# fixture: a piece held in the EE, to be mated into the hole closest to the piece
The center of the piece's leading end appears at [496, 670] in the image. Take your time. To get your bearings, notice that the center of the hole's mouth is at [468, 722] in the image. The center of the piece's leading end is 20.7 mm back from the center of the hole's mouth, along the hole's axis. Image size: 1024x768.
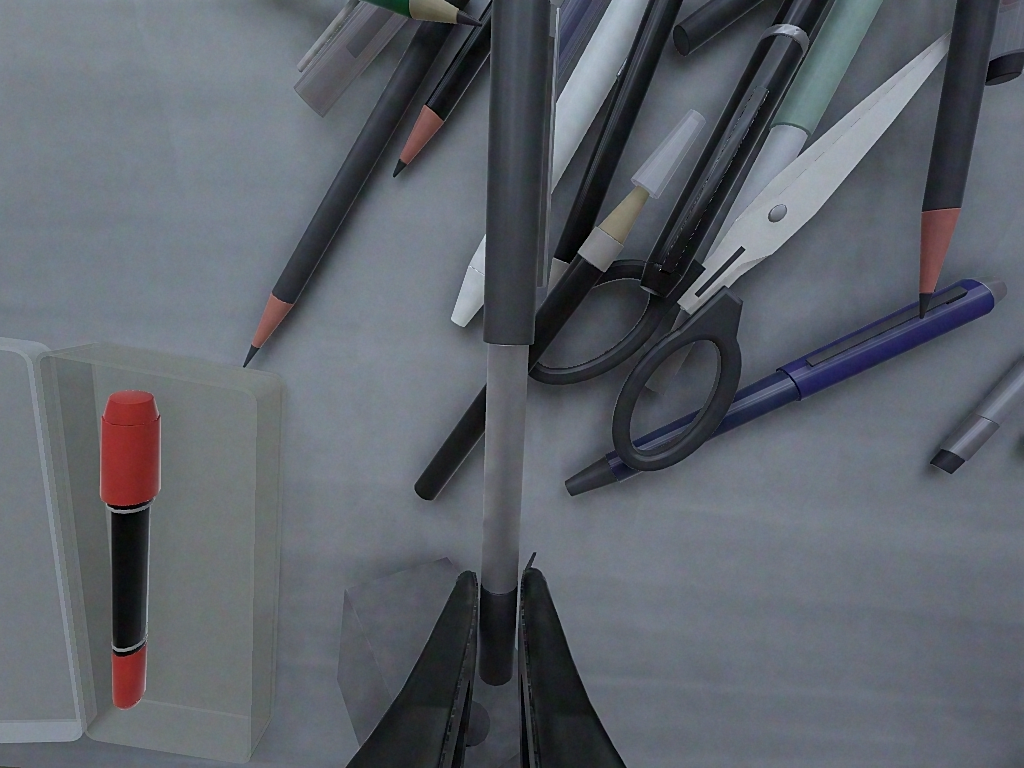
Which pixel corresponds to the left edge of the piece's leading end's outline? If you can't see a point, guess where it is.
[478, 668]

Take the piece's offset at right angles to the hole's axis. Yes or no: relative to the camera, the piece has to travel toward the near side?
No

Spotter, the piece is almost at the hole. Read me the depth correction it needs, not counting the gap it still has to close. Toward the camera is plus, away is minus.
-2 mm

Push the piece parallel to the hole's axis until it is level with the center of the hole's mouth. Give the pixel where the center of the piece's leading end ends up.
[482, 733]

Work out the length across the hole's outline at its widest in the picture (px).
47 px

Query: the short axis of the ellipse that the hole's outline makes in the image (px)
43 px

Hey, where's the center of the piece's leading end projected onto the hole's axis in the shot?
[481, 660]

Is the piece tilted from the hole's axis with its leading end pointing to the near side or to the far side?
Near side

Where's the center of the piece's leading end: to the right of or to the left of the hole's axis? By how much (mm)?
Right, 4 mm

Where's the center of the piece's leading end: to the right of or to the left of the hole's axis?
Right

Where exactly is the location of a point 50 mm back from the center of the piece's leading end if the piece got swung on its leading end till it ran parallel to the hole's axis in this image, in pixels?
[537, 485]

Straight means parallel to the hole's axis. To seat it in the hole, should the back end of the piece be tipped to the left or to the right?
right

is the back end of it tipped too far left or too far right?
left

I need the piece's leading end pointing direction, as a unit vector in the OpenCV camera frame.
[-0.04, 0.98, 0.20]

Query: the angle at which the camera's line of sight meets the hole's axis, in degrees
35 degrees
